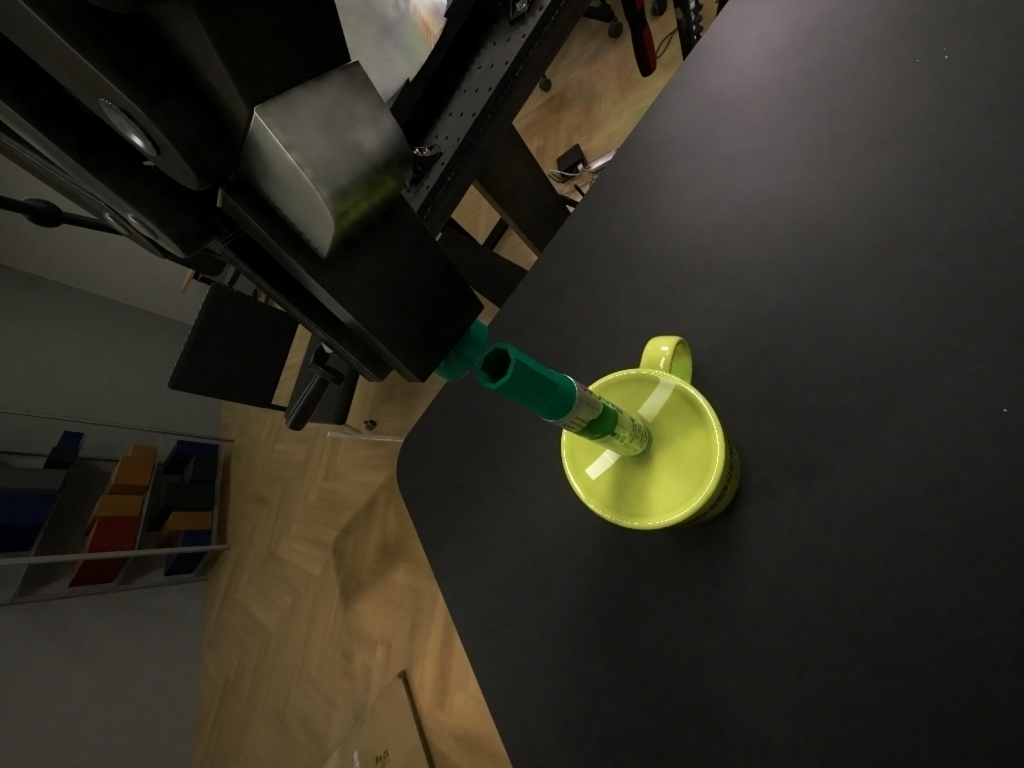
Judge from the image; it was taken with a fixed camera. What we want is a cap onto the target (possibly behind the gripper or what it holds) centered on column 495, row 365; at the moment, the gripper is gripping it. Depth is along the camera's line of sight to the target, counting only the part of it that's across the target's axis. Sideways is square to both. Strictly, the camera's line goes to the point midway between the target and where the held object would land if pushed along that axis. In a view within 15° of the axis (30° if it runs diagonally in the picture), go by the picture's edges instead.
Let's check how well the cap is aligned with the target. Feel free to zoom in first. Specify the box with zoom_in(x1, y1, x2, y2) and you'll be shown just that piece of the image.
zoom_in(410, 290, 560, 440)
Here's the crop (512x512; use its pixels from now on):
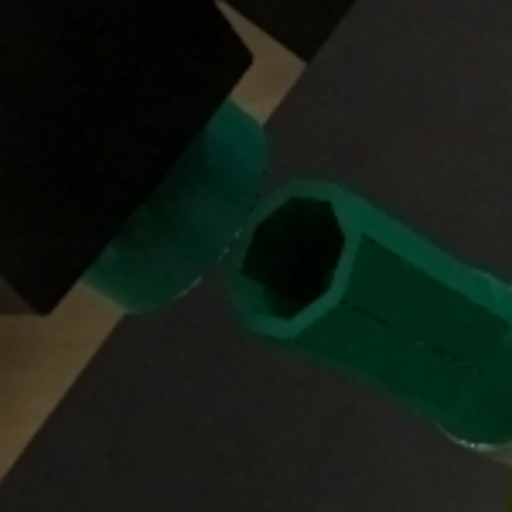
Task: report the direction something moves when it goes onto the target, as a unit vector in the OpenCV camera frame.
[0.59, 0.29, 0.75]
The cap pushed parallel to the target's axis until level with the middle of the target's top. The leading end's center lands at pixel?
[241, 243]
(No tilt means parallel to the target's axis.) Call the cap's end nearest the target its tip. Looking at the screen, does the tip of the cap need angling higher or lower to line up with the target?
Higher
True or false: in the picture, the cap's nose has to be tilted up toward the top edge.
True
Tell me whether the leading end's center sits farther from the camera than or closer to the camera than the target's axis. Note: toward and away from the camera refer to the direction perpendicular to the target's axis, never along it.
farther
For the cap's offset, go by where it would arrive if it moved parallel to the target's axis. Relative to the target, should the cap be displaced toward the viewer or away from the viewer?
Toward the viewer
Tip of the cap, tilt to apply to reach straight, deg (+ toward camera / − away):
-11°
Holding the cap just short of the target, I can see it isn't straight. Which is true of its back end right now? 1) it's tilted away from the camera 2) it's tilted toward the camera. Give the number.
1
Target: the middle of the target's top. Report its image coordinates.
[291, 257]
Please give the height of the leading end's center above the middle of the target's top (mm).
6.6 mm
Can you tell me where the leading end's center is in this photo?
[182, 213]
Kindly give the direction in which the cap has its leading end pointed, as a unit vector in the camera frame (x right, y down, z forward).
[0.64, 0.47, 0.61]
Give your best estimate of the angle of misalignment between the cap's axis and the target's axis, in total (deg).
13°
